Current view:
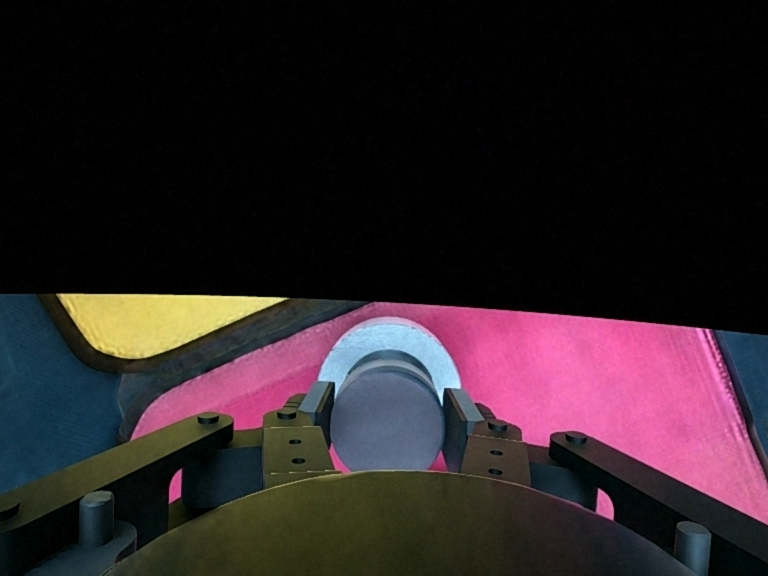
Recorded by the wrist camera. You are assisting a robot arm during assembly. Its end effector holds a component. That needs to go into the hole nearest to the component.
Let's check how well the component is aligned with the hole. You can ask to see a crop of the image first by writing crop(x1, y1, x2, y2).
crop(290, 290, 470, 470)
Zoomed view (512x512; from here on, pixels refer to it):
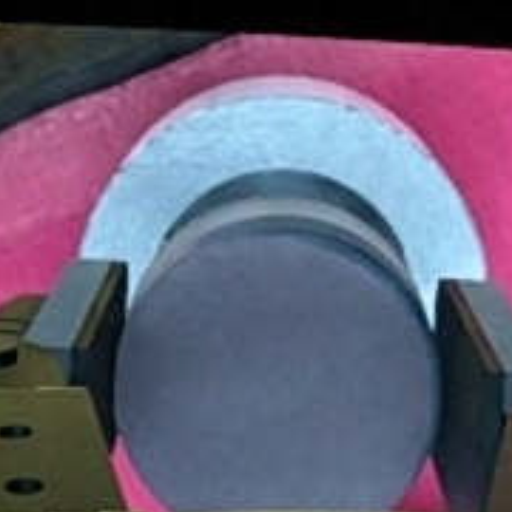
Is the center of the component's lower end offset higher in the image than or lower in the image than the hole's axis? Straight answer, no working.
higher
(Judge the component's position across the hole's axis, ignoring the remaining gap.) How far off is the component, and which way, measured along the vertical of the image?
2.6 mm toward the top
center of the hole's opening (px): [281, 301]
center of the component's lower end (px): [277, 344]
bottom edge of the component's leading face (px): [277, 492]
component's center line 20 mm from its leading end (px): [277, 395]
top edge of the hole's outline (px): [281, 168]
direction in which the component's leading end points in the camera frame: [0.00, -0.05, 1.00]
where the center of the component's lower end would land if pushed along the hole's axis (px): [276, 284]
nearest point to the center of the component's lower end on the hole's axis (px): [282, 364]
